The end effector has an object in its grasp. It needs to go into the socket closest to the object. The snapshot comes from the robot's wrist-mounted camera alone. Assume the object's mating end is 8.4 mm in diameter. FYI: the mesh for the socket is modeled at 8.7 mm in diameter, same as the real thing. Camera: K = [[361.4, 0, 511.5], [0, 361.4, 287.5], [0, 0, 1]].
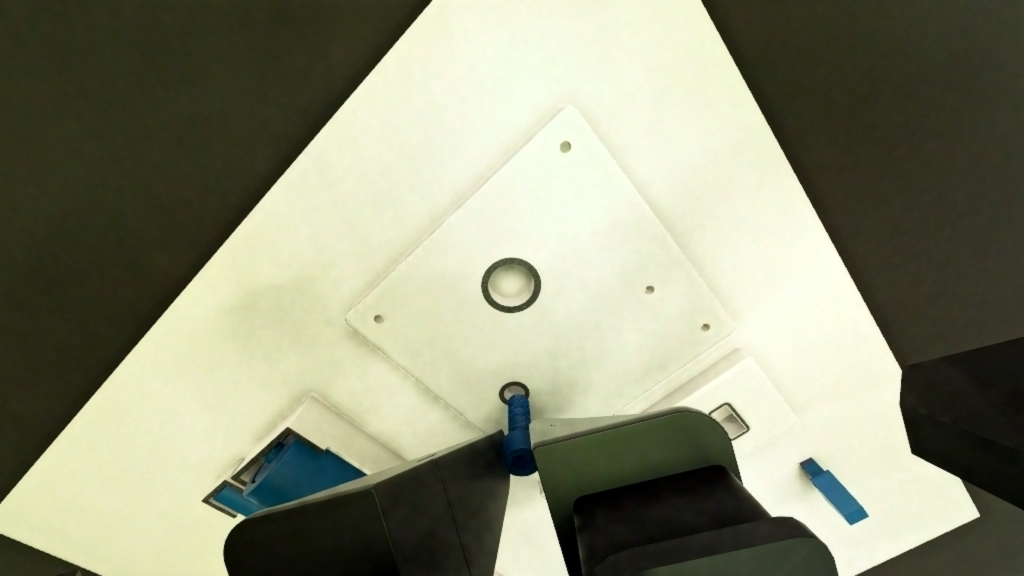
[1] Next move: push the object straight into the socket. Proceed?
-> No. Move the object 1 mm to the left and 4 mm away from the viewer. Then slide it straight in.
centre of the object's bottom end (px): (518, 402)
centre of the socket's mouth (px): (514, 394)
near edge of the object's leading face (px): (517, 393)
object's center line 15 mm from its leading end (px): (520, 430)
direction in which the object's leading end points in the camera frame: [-0.03, -0.38, 0.92]
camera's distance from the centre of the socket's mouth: 15.9 cm
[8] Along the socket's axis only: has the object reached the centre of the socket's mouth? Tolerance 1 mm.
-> no
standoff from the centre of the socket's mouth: 10 mm
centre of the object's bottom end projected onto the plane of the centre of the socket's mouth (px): (517, 386)
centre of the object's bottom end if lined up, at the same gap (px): (515, 410)
